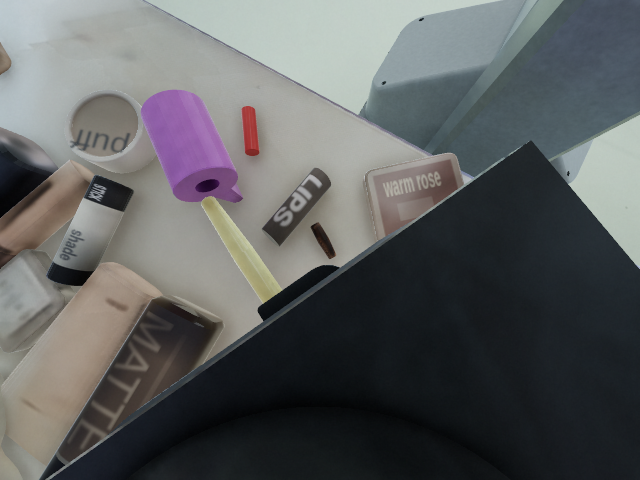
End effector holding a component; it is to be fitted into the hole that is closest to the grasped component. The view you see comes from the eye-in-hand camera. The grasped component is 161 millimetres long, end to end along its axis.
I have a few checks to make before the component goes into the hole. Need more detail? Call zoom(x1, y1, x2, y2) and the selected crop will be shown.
zoom(130, 160, 270, 300)
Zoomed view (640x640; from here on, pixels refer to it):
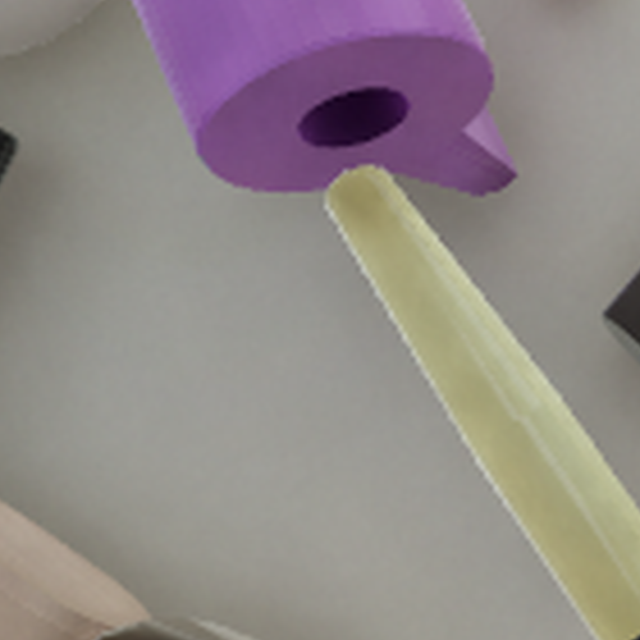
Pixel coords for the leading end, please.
x=351, y=181
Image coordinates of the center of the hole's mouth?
x=355, y=118
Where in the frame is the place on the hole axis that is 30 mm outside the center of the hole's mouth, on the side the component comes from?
x=462, y=359
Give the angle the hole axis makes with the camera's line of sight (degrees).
62.8
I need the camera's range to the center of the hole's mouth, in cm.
14.7 cm
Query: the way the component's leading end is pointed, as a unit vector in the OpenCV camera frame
[-0.59, -0.80, 0.09]
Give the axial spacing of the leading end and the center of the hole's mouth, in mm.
8.9
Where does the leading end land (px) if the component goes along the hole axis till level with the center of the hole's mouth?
x=319, y=109
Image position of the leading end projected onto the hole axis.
x=386, y=188
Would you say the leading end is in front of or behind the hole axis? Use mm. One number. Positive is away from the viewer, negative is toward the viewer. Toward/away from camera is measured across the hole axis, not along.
-4.5
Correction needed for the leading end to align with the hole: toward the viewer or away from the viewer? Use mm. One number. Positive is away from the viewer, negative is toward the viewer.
4.5
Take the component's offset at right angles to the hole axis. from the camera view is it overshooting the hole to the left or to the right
to the left
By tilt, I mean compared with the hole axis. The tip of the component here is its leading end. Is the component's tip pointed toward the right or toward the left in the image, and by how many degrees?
Toward the left, 10.4°
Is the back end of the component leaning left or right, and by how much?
Right, 10.4°
